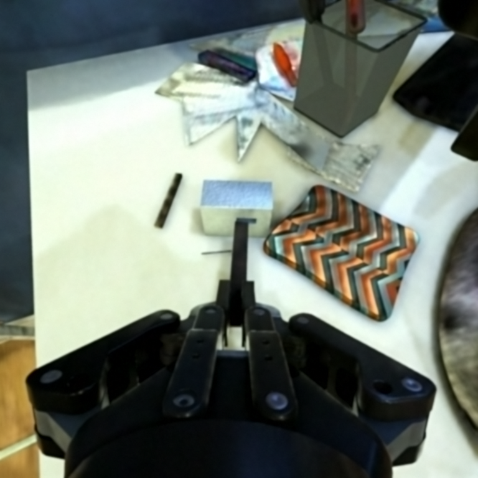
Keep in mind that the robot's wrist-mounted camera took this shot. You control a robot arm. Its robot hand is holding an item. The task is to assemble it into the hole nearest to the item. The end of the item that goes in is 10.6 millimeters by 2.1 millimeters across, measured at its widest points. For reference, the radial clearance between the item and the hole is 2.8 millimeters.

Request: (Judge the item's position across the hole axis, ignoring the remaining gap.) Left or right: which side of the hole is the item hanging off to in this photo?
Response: left
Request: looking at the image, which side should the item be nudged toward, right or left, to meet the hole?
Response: right
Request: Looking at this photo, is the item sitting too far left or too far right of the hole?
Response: It's sitting too far left.
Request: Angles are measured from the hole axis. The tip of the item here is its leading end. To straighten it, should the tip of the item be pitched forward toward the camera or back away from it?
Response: The tip should be pitched forward toward the camera.
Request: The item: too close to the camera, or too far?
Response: Too close
